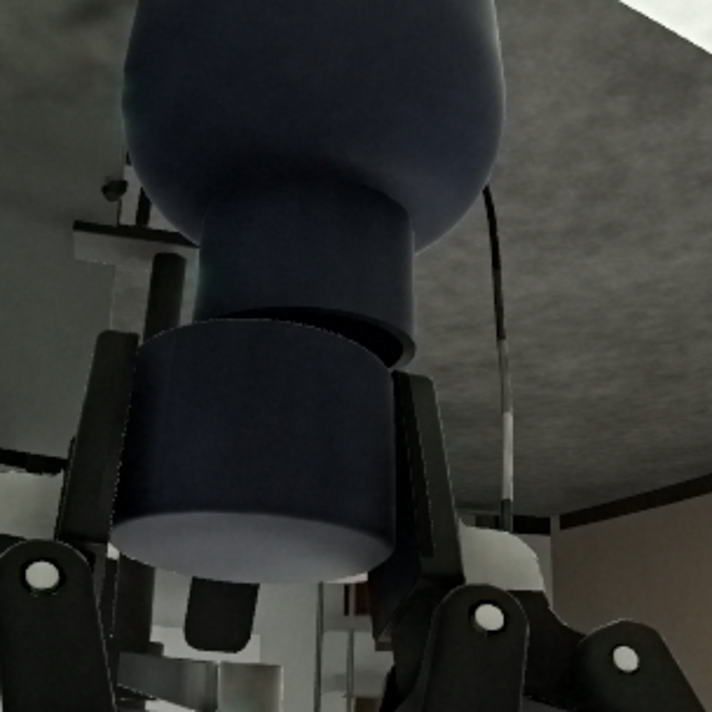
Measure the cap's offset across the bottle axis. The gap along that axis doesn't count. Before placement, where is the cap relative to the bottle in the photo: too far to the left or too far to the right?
It's too far to the left.
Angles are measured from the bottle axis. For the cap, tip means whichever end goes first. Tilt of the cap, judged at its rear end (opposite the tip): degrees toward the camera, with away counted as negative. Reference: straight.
8°
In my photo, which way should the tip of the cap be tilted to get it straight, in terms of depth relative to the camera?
Toward the camera
